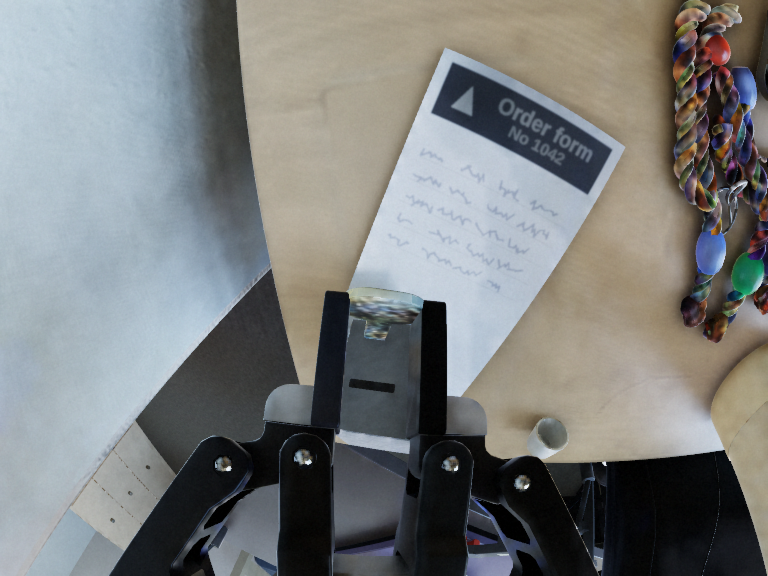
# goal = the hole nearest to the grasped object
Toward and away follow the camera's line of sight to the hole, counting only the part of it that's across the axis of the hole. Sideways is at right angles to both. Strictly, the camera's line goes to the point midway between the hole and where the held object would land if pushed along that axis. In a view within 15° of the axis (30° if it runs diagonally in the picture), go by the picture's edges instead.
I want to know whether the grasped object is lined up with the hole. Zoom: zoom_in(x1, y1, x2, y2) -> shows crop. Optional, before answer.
zoom_in(200, 180, 450, 430)
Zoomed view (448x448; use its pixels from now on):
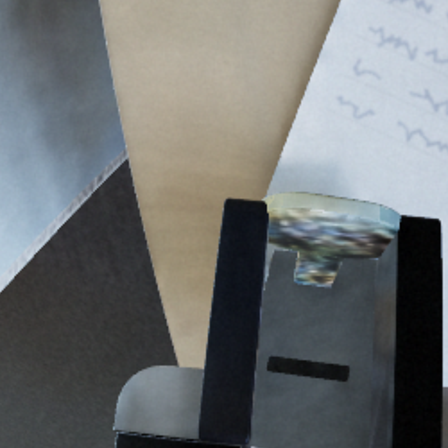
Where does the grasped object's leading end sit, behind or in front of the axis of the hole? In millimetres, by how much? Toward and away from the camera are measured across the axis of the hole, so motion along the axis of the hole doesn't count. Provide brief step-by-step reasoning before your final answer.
Leading end at (313, 278), hole at (307, 368)
Gap along the axis ≈ 27.1 mm
Pushed straight in, it lands at (327, 324)
Its miss has a component of 34.2 px away from the viewer
Scale that way ≈ 3.55 px/mm
Offset = 34.2 / 3.55 = 9.6 mm
Answer: 9.6 mm behind
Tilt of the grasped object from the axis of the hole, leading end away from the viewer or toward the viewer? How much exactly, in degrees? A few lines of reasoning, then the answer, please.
Leading end at (313, 278)
50 mm back along its center line: (335, 213)
If it were straight, that would be at (268, 140)
The difference has a component of 80.6 px toward the viewer
At about 5.12 px/mm, that's 80.6 / 5.12 = 15.7 mm
Its tail end leans asin(15.7 / 50) = 18° that way, so its leading end points away from the viewer
Answer: 18 degrees away
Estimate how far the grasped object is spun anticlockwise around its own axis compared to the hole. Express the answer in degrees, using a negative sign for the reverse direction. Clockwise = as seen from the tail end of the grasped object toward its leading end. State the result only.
+3
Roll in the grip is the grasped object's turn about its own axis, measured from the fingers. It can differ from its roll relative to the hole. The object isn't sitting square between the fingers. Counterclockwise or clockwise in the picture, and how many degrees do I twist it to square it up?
Counterclockwise, 3°
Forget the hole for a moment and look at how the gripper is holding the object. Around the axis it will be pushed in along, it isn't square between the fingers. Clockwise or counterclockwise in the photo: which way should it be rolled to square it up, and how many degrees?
counterclockwise, 3 degrees
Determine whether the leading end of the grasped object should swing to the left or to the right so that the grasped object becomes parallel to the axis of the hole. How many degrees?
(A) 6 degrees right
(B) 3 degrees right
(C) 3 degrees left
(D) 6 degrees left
A
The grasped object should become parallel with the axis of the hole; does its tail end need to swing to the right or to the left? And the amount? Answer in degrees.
6 degrees left
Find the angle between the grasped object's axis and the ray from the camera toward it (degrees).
12
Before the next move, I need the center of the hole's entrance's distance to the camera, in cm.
16.8 cm
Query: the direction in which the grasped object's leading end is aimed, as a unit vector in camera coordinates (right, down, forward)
[-0.09, 0.33, 0.94]
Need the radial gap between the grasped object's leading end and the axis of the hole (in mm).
13.3
